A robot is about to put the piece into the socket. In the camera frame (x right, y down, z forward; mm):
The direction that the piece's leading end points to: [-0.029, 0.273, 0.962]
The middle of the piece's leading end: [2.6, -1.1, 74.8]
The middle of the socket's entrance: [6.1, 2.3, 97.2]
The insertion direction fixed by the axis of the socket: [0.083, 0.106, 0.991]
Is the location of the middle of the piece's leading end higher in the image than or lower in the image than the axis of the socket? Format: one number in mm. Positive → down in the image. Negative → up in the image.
-0.9
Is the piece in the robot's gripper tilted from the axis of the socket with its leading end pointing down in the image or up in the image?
down
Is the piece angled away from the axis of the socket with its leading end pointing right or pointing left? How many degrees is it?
left, 6°
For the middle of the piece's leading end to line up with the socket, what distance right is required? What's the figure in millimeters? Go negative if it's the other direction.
1.6
